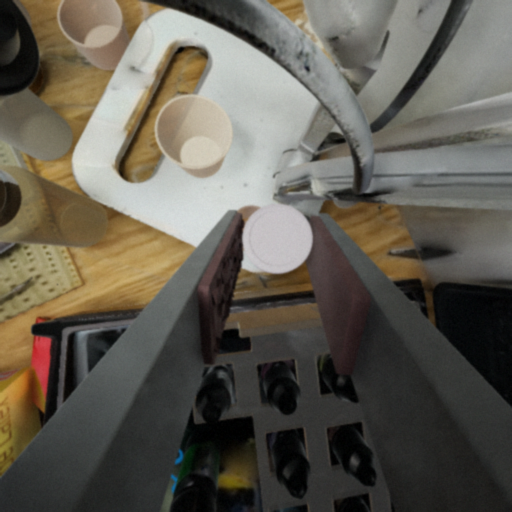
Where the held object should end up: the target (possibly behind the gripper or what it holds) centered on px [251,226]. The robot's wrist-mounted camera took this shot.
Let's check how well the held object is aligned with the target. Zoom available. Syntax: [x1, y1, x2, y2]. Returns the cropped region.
[180, 160, 320, 300]
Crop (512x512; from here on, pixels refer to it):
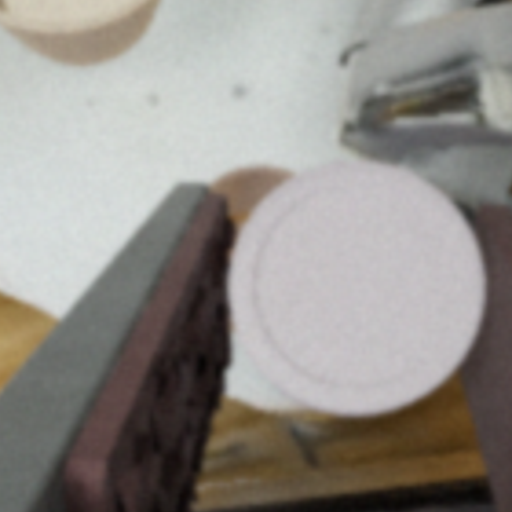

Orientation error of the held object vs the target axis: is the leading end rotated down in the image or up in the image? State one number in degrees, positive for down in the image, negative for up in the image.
+4

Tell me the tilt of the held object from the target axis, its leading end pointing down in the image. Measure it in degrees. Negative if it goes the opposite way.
+4

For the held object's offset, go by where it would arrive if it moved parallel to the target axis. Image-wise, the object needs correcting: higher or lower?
Higher

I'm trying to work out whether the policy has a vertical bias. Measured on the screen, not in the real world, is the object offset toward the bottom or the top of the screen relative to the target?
Bottom

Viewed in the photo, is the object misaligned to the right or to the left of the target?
Right

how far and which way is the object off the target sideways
6.4 mm right
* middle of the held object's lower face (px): [353, 294]
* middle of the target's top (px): [262, 244]
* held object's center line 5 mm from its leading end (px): [356, 285]
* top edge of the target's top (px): [262, 164]
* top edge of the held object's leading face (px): [352, 174]
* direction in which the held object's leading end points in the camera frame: [0.03, 0.09, 1.00]

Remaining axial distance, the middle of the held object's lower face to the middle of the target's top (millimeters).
Can't tell exactly when looking along the axis: probably 29 to 42 mm. A side view would help.
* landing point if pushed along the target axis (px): [310, 317]
